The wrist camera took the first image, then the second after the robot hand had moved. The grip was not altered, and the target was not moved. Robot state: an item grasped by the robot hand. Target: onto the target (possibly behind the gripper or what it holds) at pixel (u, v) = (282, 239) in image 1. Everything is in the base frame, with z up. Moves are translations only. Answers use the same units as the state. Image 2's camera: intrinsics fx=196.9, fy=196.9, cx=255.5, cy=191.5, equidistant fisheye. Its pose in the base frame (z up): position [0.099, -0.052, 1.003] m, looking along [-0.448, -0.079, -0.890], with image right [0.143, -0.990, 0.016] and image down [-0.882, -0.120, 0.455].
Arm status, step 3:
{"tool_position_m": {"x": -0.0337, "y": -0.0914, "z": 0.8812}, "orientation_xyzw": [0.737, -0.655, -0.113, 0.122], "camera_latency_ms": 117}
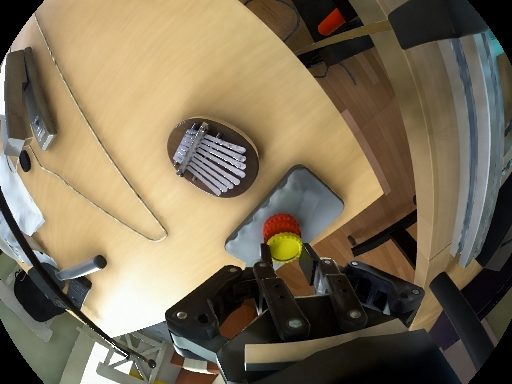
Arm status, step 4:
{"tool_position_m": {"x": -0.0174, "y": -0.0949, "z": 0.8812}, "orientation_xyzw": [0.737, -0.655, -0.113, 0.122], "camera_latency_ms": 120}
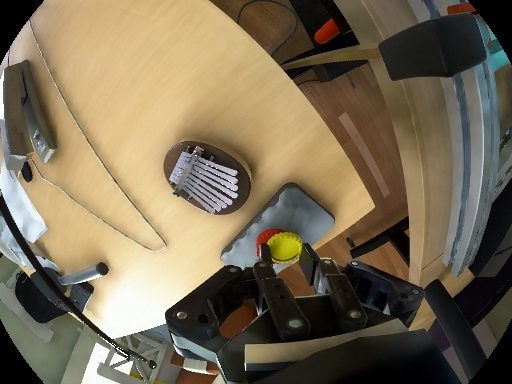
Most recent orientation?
[0.737, -0.655, -0.113, 0.122]
